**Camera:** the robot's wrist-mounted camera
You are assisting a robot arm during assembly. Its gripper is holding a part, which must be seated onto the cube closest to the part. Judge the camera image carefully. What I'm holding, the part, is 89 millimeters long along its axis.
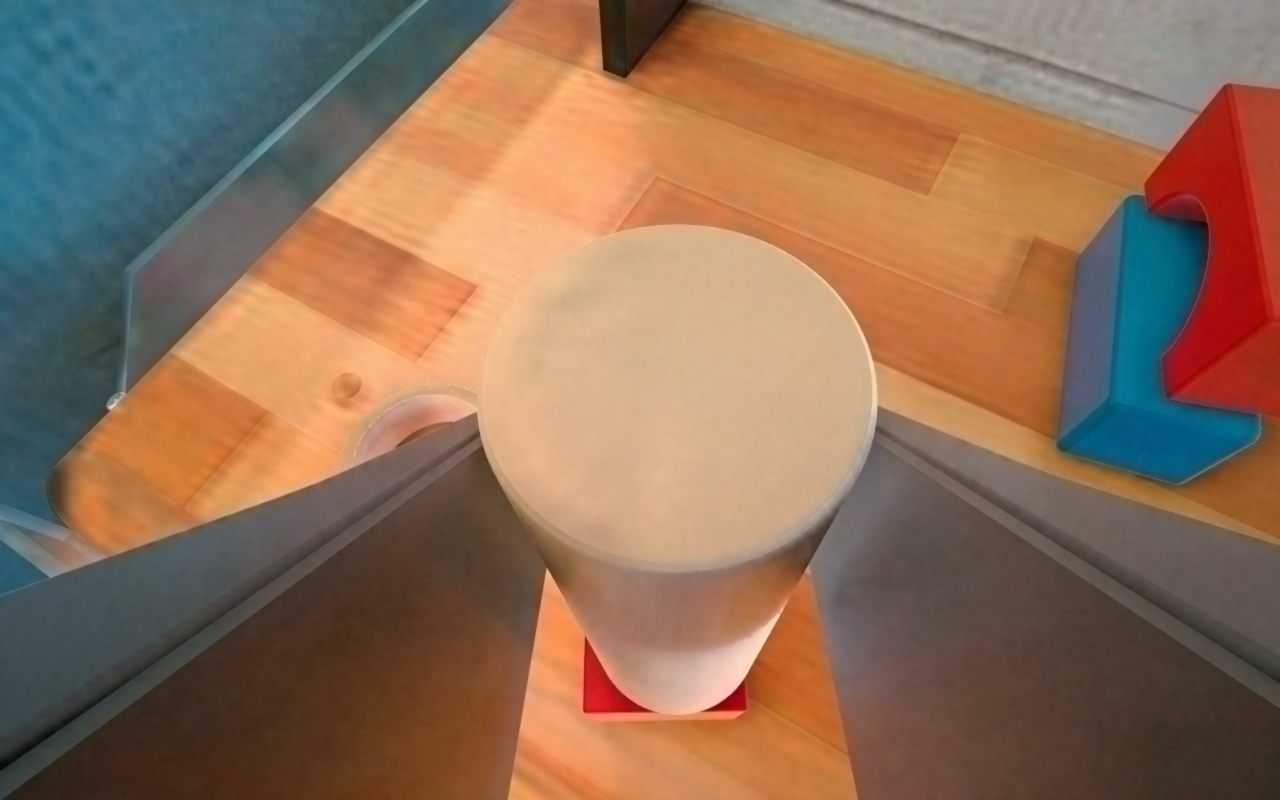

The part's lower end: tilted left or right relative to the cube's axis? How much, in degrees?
0°
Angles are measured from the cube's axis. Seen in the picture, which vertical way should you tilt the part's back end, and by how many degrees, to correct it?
Down, 2°
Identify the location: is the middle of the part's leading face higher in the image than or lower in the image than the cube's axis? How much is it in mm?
0.2 mm lower
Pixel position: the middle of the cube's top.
[663, 628]
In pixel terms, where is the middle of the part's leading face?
[675, 627]
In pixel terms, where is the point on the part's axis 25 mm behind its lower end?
[675, 593]
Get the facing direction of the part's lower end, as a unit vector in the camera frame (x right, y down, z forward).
[0.04, 0.48, 0.88]
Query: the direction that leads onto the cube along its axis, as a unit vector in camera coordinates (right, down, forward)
[0.04, 0.45, 0.89]
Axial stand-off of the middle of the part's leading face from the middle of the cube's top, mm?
Unclear when looking along the axis: roughly 0 to 8 mm. A look from the side would settle it.
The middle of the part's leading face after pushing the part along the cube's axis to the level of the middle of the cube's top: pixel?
[675, 629]
